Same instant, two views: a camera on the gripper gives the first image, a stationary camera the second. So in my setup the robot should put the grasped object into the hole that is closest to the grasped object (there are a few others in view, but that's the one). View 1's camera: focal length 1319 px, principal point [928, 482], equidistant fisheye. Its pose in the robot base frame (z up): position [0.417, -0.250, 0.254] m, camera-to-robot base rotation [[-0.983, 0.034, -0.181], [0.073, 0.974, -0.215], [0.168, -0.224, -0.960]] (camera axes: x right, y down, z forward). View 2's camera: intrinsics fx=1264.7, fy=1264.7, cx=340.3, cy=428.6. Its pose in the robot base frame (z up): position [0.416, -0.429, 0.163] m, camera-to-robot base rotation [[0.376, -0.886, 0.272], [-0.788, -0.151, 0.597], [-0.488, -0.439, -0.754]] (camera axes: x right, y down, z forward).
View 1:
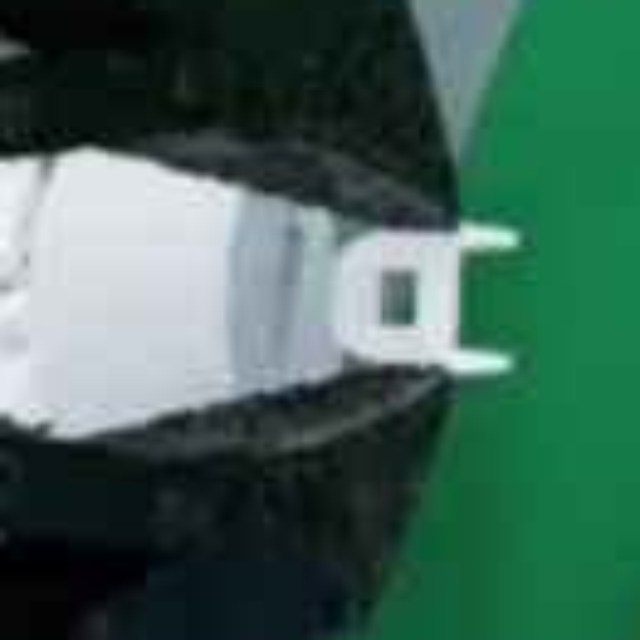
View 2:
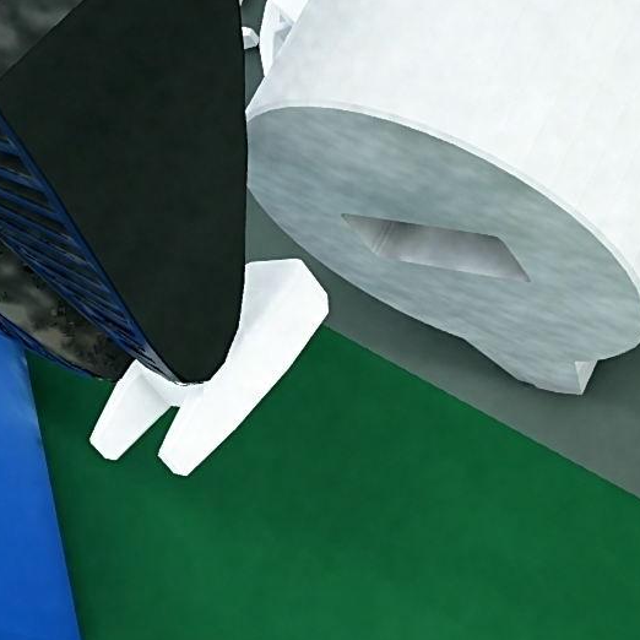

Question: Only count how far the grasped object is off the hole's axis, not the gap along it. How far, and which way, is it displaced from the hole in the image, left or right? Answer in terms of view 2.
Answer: 14 mm left
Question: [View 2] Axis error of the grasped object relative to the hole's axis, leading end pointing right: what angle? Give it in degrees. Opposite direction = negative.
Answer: 14
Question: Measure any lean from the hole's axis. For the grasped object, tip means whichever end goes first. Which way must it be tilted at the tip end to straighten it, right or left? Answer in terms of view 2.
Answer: left
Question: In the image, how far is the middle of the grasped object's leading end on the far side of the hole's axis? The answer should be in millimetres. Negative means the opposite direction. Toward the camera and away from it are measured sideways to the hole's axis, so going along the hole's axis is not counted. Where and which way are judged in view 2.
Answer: -7
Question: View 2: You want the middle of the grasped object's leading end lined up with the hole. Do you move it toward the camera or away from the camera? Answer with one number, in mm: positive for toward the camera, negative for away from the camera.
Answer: -7
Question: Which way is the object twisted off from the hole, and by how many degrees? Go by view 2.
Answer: Counterclockwise, 18°
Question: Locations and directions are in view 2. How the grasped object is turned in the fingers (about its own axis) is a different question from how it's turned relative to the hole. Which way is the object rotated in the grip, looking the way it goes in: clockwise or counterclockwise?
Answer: clockwise
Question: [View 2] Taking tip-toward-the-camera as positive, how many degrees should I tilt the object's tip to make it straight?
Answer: 8 degrees
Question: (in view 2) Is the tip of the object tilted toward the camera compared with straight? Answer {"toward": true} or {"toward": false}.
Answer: {"toward": false}
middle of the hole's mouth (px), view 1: [286, 292]
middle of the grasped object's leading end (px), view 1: [342, 296]
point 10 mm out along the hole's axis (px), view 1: [339, 293]
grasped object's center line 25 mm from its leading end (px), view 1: [477, 299]
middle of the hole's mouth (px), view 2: [433, 247]
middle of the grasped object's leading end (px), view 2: [290, 278]
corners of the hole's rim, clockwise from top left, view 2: [337, 211], [499, 236], [534, 284], [375, 256]
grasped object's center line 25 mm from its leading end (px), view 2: [155, 419]
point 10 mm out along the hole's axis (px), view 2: [400, 311]
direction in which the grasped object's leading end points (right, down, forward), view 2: [0.62, -0.70, 0.36]
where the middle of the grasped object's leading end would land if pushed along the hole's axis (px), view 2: [344, 176]
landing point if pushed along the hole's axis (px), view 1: [255, 294]
